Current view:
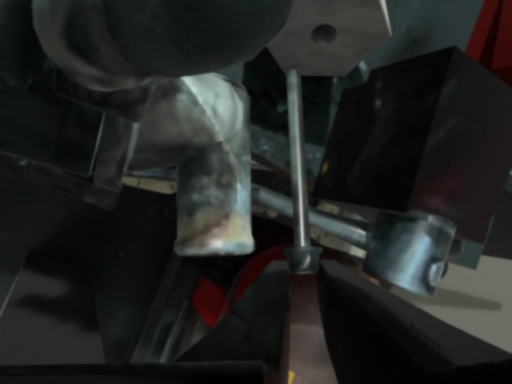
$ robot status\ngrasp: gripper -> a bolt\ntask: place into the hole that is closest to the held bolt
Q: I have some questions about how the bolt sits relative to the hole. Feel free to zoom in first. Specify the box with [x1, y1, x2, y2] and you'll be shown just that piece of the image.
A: [150, 0, 360, 210]
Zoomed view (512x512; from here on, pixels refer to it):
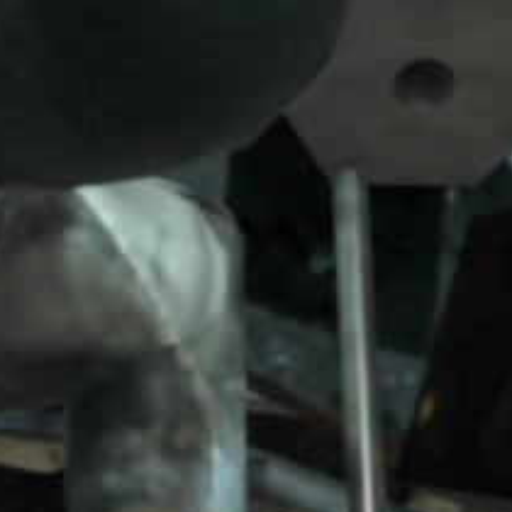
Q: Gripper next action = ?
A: Tilt the bolt's back end 10.2° nearer to the camera, pivoting on its leading end. Move the bolt 10 mm to the right and 4 mm further from the camera. Then push it straight in.
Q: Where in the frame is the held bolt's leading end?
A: (349, 176)
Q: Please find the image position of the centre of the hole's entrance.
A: (424, 84)
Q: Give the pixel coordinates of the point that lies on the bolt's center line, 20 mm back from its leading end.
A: (357, 321)
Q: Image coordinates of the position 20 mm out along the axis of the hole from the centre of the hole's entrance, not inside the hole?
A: (432, 196)
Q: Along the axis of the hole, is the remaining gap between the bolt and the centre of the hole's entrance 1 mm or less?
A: No
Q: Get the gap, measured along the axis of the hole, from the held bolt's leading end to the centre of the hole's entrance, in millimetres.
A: 19 mm
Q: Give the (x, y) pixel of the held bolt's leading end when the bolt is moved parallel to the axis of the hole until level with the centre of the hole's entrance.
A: (346, 68)
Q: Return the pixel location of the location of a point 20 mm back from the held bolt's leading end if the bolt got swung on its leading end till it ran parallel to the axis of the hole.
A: (353, 306)
